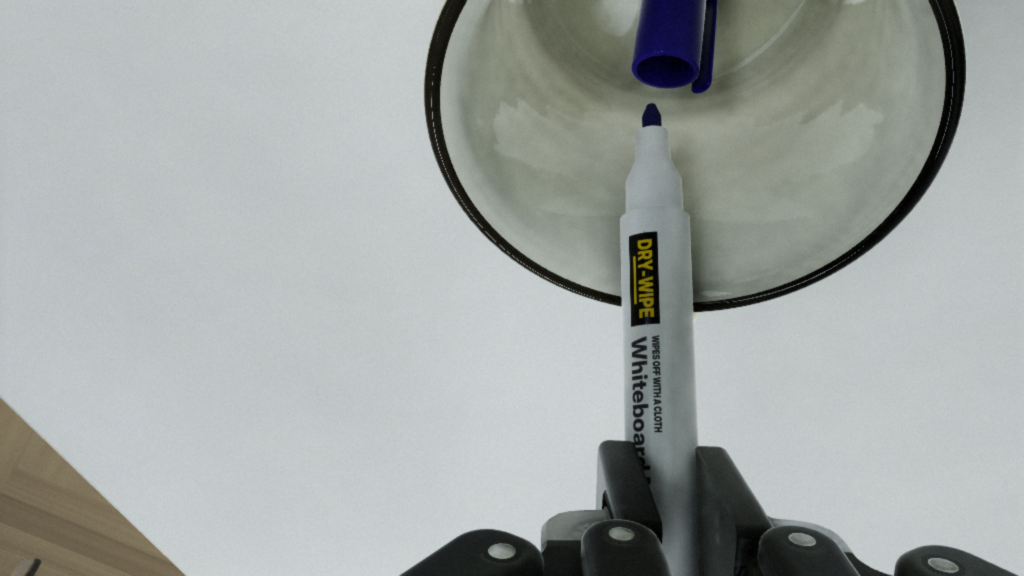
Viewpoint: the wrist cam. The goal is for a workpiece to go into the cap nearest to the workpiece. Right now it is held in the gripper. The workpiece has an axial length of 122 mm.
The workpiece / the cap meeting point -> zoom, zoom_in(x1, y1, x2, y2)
zoom_in(550, 30, 770, 250)
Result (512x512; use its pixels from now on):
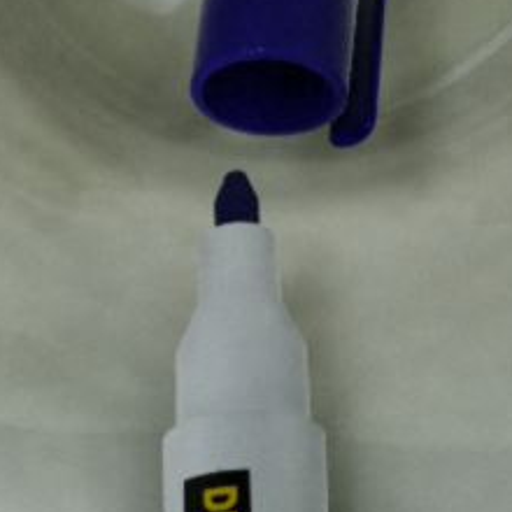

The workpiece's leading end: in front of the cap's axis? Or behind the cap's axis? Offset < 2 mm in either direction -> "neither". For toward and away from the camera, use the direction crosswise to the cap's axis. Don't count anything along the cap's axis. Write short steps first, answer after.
Leading end at x=235, y=170, cap at x=267, y=96
Gap along the axis ≈ 8.4 mm
Pushed straight in, it lands at x=244, y=96
Its miss has a component of 2.1 px away from the viewer
Scale that way ≈ 5.42 px/mm
Offset = 2.1 / 5.42 = 0.4 mm
So: neither

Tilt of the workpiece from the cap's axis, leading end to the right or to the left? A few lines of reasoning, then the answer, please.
Leading end at x=235, y=170
30 mm back along its center line: x=244, y=455
If it were straight, that would be at x=201, y=452
The difference has a component of 43.1 px to the right
At about 10.68 px/mm, that's 43.1 / 10.68 = 4.0 mm
Its back end leans asin(4.0 / 30) = 8° that way, so its leading end points to the left
So: left

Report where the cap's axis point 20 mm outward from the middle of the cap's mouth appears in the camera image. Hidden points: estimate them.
x=246, y=277

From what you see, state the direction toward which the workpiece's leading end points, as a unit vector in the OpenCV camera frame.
[0.02, -0.96, 0.28]

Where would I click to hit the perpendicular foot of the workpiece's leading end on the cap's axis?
x=258, y=171
